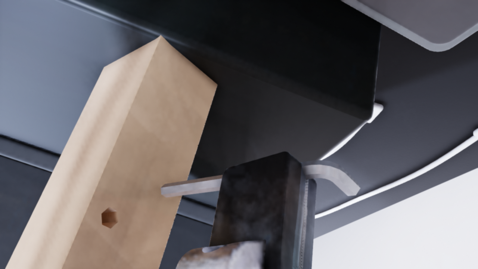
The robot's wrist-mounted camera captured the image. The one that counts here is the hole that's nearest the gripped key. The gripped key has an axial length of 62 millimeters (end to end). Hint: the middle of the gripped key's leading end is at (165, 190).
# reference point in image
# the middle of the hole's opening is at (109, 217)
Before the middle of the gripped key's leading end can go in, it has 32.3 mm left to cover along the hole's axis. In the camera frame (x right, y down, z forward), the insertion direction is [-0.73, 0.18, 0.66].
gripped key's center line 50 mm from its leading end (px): (294, 172)
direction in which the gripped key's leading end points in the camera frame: [-0.76, 0.17, 0.62]
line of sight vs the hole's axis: 31 degrees
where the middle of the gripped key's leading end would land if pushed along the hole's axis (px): (112, 198)
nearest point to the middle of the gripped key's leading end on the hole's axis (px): (163, 212)
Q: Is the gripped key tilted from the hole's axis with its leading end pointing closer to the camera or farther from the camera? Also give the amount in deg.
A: closer, 3 degrees
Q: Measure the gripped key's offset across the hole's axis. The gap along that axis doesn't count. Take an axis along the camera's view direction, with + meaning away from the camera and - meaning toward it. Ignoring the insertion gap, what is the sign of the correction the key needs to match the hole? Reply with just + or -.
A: -
